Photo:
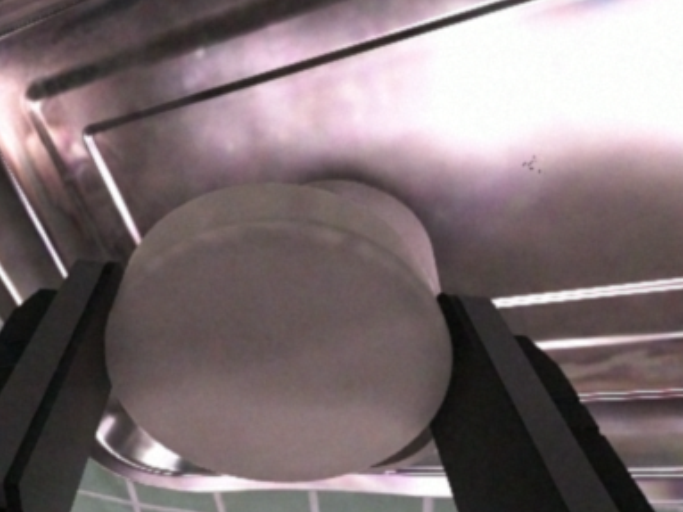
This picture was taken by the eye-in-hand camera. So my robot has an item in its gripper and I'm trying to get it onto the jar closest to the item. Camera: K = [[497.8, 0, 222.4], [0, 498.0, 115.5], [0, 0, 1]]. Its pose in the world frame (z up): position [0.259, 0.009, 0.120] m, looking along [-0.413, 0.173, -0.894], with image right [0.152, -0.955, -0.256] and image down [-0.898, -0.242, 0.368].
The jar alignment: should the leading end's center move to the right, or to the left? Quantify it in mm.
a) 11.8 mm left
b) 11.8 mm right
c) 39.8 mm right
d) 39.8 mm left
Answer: b
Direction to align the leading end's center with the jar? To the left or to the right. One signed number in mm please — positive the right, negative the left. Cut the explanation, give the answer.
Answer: 11.8
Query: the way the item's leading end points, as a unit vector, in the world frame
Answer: [-0.04, 0.18, -0.98]
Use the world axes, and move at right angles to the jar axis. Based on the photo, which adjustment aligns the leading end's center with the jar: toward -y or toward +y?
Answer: -y
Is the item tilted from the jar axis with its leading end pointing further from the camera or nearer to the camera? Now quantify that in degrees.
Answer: Further, 0.9 deg
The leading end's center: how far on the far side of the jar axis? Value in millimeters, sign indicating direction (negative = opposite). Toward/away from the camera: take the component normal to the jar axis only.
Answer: -21.5
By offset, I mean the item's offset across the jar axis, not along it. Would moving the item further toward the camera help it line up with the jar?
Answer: No
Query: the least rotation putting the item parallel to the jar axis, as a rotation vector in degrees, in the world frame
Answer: [-10, -2, 0]
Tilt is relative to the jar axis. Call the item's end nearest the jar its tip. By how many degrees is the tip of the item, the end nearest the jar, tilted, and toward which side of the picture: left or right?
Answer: 10.4° to the left
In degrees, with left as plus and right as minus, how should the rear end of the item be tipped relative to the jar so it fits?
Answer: +10.4°
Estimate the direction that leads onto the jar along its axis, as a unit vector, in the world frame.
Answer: [0.00, 0.00, -1.00]
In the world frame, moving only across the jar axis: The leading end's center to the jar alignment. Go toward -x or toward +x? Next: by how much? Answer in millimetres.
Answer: -x, 20.0 mm
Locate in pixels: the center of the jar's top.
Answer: [327, 392]
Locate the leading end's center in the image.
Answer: [272, 315]
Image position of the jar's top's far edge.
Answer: [313, 468]
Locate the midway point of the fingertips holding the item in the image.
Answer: [272, 334]
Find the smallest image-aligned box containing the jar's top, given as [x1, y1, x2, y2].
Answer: [215, 297, 454, 474]
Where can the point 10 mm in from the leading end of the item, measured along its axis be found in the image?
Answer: [273, 363]
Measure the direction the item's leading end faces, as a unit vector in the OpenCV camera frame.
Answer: [0.08, -0.37, 0.92]
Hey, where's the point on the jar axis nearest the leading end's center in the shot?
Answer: [325, 418]
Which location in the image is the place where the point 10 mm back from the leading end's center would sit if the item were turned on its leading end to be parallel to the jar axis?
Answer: [261, 362]
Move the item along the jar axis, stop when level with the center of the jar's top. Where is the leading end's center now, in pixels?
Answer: [277, 293]
